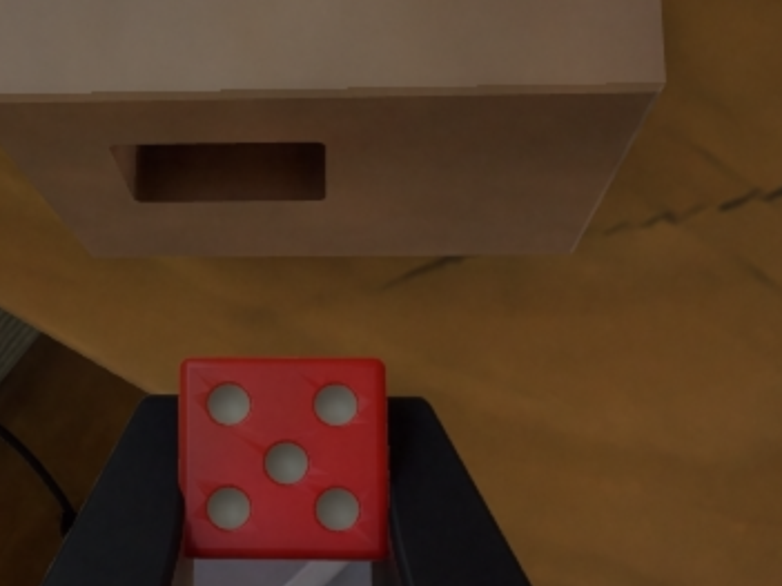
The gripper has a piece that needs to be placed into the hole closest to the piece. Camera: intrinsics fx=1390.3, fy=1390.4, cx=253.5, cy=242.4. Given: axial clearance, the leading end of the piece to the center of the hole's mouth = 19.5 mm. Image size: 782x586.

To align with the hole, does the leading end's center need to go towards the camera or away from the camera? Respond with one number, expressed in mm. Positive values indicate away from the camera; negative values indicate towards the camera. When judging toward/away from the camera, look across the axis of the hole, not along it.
11.3
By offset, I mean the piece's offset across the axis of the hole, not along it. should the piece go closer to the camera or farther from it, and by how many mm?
farther from the camera, 11.3 mm
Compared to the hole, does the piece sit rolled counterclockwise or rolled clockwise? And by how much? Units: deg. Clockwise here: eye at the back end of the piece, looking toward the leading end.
clockwise, 0.9°
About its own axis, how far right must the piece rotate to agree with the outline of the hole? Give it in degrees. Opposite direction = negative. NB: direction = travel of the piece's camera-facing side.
-0.9
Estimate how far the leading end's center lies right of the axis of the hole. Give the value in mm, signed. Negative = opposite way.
5.3
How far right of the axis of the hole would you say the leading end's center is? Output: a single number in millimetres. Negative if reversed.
5.3
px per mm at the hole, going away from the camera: 3.3
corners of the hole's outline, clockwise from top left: [101, 144], [324, 141], [331, 200], [136, 202]
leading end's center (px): [283, 368]
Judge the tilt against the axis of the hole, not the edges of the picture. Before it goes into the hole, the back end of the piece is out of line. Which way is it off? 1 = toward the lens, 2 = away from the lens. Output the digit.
2
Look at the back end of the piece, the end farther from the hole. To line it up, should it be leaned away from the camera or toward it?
Toward it
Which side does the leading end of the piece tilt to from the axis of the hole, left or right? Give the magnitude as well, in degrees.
left, 0.2°
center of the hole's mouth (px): [223, 174]
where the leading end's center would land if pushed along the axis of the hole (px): [285, 134]
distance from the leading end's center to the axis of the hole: 12.5 mm
